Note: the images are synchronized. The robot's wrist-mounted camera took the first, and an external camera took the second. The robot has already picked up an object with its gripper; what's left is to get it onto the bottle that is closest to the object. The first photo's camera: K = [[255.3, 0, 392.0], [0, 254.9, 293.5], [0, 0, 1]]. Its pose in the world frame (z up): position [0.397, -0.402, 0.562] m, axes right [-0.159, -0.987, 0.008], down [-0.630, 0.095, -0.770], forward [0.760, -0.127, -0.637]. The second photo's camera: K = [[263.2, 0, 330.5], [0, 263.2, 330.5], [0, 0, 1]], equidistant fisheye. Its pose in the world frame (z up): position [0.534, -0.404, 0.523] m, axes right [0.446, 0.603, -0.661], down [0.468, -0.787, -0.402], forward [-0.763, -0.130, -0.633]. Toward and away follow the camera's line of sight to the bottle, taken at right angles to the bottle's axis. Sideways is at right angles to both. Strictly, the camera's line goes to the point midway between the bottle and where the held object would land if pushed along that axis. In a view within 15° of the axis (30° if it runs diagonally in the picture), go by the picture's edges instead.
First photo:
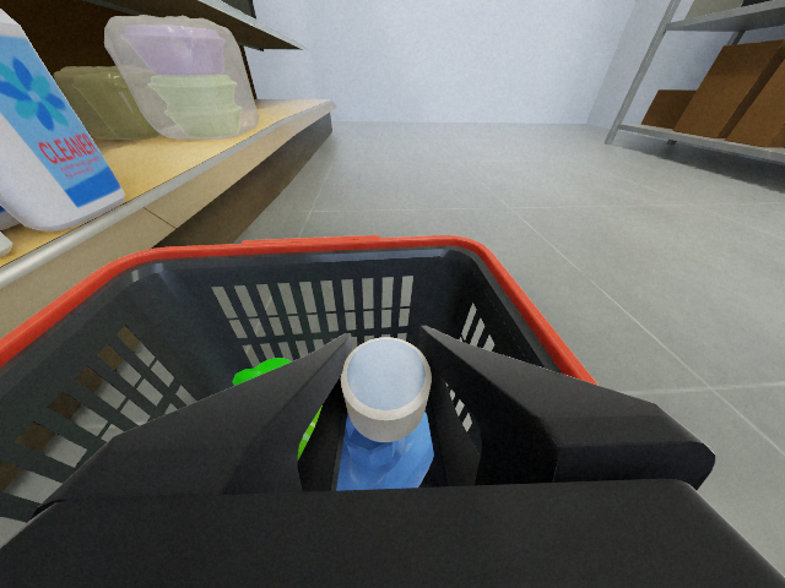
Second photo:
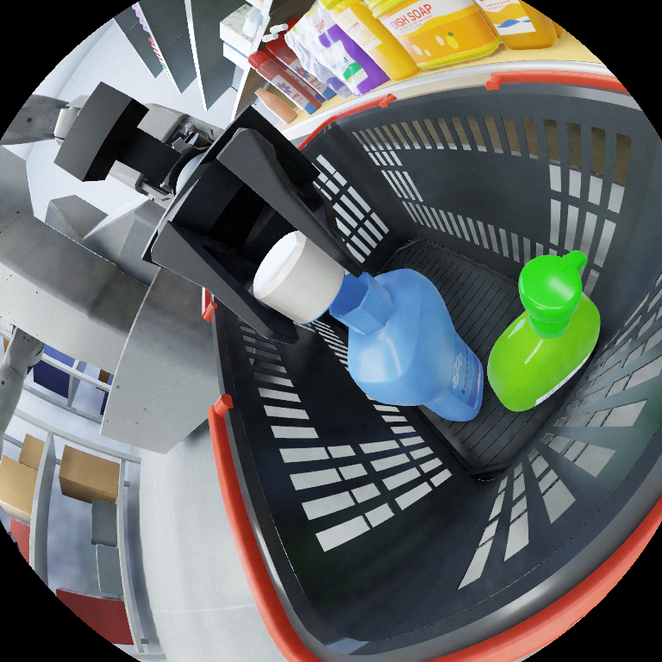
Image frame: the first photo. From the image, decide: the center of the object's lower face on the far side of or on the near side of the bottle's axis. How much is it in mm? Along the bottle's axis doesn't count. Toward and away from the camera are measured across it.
Far side, 1.3 mm
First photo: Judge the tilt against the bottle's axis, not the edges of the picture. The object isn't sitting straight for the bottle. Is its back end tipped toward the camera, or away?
Toward
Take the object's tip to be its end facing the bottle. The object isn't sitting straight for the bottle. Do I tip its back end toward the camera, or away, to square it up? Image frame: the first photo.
Away
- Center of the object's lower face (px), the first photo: (386, 400)
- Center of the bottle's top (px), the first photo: (370, 421)
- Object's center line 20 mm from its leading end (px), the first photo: (386, 373)
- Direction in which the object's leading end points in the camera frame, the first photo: [-0.01, 0.73, 0.68]
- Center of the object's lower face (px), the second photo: (317, 290)
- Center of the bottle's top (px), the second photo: (348, 293)
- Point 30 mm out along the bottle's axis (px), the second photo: (296, 253)
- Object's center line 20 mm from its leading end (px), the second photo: (277, 262)
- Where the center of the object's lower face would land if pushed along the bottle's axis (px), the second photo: (339, 306)
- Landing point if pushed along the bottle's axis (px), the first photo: (386, 417)
